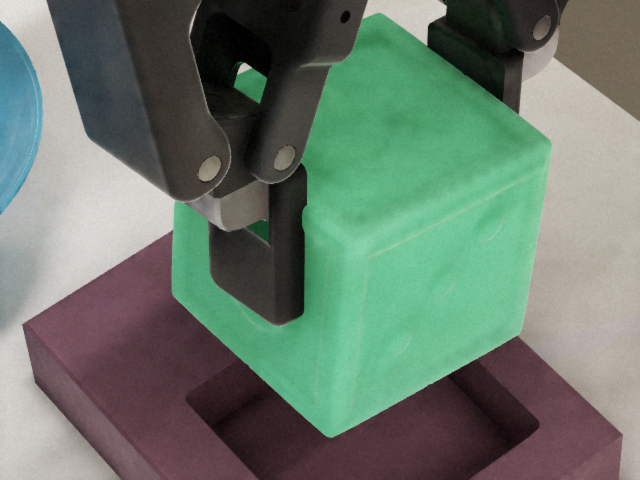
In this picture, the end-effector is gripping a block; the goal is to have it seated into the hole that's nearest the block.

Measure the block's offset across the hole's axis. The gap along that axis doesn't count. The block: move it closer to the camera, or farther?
Closer

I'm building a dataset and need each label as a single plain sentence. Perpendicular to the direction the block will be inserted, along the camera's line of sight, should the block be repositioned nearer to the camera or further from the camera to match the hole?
It should be repositioned nearer to the camera.

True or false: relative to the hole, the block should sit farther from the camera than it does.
False

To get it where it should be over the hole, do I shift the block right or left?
right

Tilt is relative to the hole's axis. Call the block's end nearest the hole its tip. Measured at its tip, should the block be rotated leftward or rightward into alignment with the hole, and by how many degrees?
Rightward, 6°

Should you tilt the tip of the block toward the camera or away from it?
away
